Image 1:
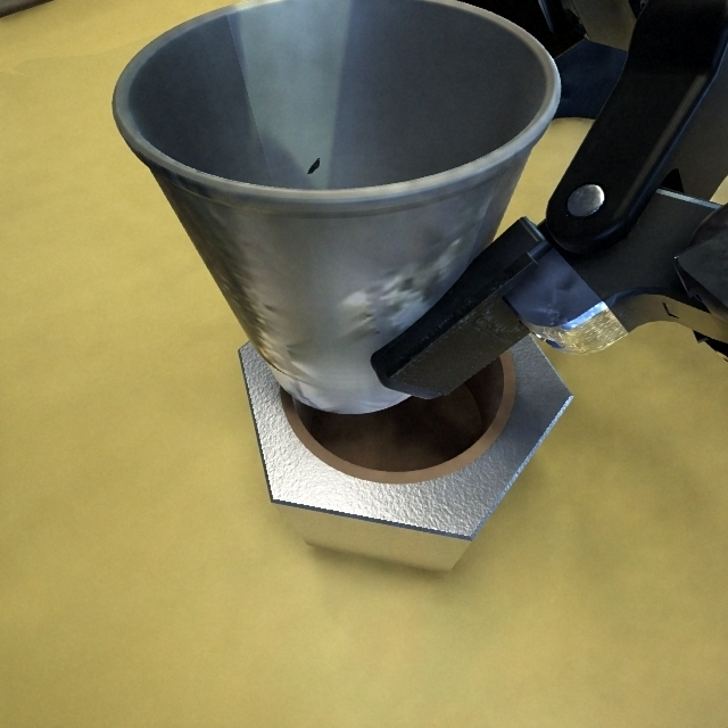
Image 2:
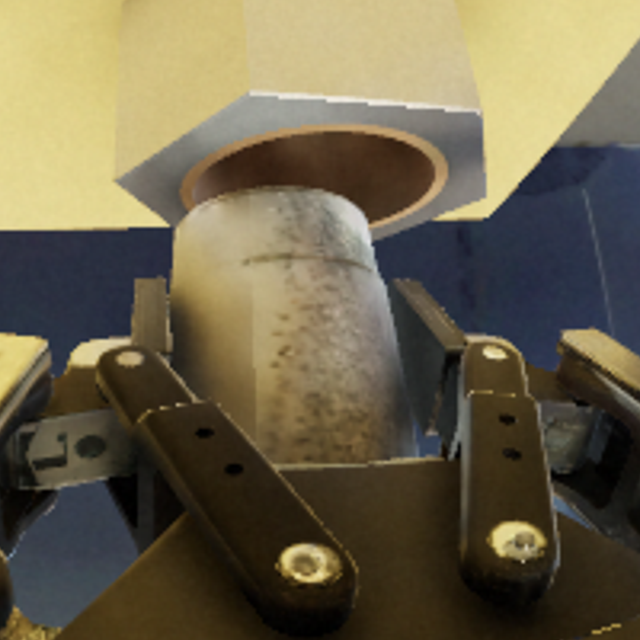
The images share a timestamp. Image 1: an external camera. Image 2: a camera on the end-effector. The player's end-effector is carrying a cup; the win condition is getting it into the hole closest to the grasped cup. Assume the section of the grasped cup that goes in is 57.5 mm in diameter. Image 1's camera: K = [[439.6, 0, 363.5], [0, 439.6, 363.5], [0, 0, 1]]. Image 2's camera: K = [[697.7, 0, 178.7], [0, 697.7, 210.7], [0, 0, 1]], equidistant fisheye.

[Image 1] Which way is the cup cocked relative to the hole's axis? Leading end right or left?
left
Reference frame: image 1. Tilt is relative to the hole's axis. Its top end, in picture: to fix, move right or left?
left
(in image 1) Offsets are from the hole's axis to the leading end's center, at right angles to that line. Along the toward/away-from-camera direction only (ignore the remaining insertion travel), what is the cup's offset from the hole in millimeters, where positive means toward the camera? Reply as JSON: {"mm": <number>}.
{"mm": -6.6}
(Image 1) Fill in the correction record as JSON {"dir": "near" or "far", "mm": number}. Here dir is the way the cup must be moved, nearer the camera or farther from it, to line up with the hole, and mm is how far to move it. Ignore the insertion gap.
{"dir": "near", "mm": 6.6}
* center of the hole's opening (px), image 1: (395, 370)
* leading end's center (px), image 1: (353, 342)
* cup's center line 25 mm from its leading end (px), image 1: (350, 280)
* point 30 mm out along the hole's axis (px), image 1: (396, 303)
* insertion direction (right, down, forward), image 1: [0.06, 0.54, 0.84]
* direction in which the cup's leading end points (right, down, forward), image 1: [0.01, 0.56, 0.83]
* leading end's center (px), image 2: (270, 227)
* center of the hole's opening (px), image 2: (314, 191)
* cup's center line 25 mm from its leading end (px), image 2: (276, 323)
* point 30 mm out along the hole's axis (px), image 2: (324, 309)
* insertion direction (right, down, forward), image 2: [-0.01, -0.92, 0.38]
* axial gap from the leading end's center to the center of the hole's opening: 6.4 mm
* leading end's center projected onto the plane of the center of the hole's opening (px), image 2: (269, 204)
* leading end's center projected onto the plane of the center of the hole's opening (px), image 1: (355, 354)
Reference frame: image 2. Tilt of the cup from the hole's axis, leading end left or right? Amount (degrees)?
0.6° left
